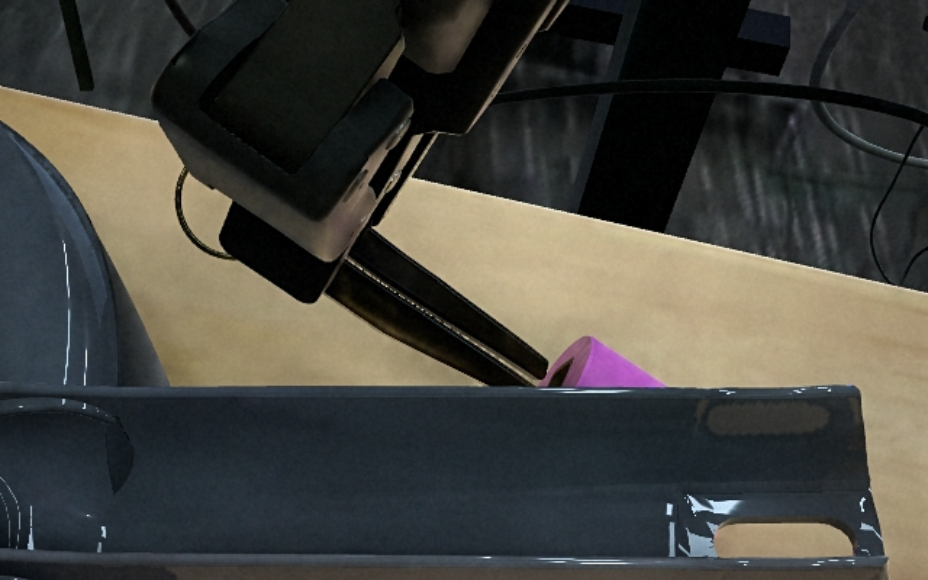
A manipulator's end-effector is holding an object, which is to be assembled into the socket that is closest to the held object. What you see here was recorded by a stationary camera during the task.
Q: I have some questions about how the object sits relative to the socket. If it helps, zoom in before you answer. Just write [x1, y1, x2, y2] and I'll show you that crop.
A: [380, 250, 640, 510]
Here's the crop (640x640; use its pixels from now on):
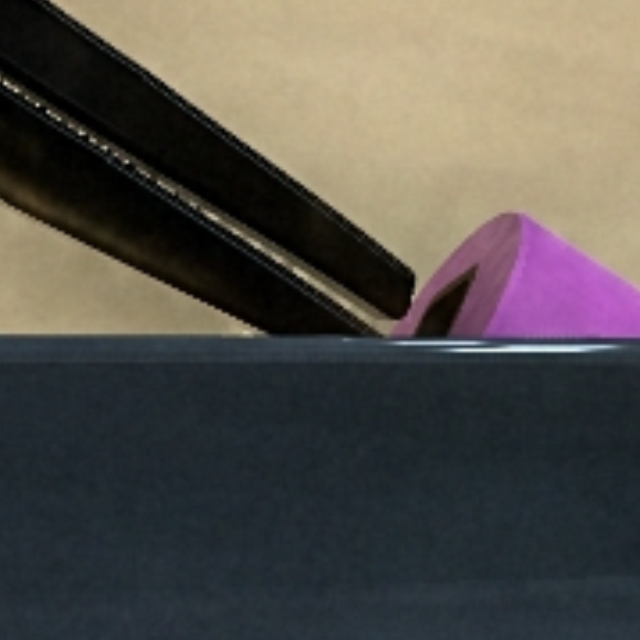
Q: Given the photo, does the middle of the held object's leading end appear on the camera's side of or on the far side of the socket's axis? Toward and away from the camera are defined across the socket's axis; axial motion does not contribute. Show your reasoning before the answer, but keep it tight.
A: Leading end at (392, 340), socket at (418, 360)
Gap along the axis ≈ 2.1 mm
Pushed straight in, it lands at (414, 354)
Its miss has a component of 6.7 px away from the camera
Scale that way ≈ 2.88 px/mm
Offset = 6.7 / 2.88 = 2.3 mm
Final answer: far side
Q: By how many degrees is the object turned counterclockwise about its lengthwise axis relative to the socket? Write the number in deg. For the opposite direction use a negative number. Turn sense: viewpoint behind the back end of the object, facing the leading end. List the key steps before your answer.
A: Across its leading end, its midline runs from (362, 389) to (423, 291)
Matched to the socket, that would run from (370, 385) to (414, 295)
So it's rolled about 22° clockwise
Final answer: -22
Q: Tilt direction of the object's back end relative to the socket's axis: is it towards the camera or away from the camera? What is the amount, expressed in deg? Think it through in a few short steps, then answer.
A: If it were straight, the object would be seen about 77° from end-on
It's seen about 77° from end-on
Its back end leans 77 - 77 = 0°
Final answer: 0 degrees
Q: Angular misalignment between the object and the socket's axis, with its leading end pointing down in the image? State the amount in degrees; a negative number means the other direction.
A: +1
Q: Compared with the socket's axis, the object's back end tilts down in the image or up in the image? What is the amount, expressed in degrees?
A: up, 1 degree
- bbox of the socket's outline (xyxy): [365, 280, 468, 442]
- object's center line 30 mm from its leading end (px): (81, 131)
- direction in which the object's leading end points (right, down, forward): [0.82, 0.55, 0.16]
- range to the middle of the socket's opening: 30.6 cm
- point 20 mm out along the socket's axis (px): (208, 224)
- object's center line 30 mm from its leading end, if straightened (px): (77, 136)
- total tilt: 1 degree
